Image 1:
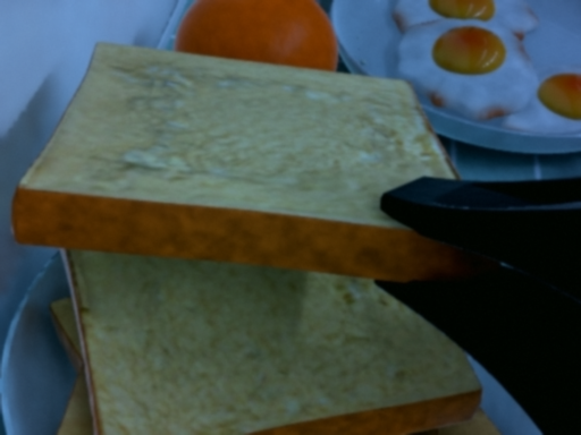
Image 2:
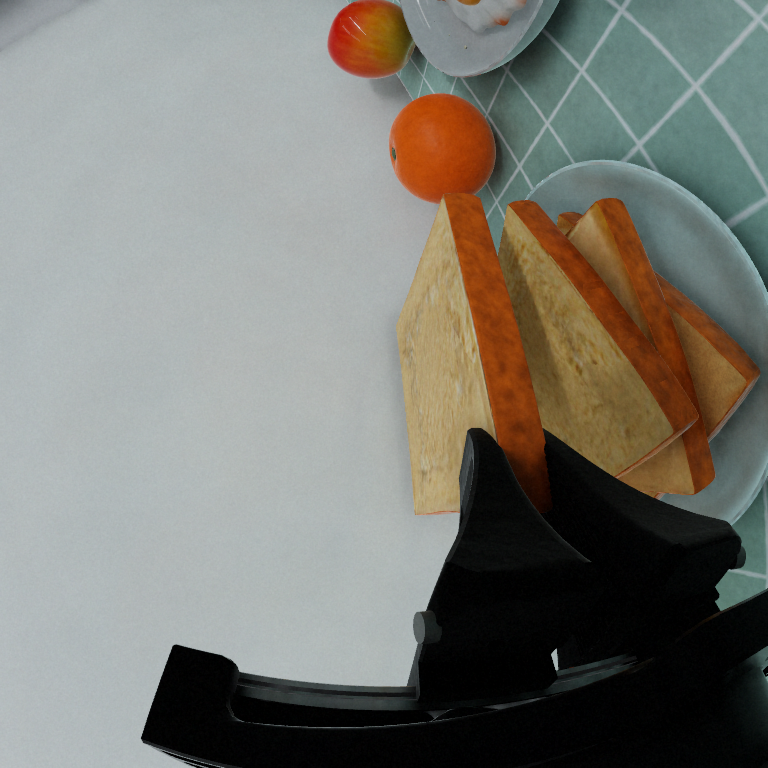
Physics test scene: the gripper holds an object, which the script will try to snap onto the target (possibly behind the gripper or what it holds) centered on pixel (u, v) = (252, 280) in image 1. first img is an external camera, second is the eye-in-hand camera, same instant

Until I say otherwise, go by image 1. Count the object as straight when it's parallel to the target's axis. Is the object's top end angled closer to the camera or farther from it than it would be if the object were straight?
It's angled farther from the camera.
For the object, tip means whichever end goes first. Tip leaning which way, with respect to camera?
Toward the camera.
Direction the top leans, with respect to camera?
Away from the camera.
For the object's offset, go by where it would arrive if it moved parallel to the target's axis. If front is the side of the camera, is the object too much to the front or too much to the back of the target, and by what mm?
Too much to the back, 12 mm.
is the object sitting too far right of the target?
no
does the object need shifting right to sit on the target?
yes
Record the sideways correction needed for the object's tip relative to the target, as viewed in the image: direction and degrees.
Right, 3.7°
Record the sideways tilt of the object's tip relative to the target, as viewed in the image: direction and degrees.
Left, 3.7°
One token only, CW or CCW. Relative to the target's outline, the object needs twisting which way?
CCW
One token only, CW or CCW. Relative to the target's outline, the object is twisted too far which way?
CW
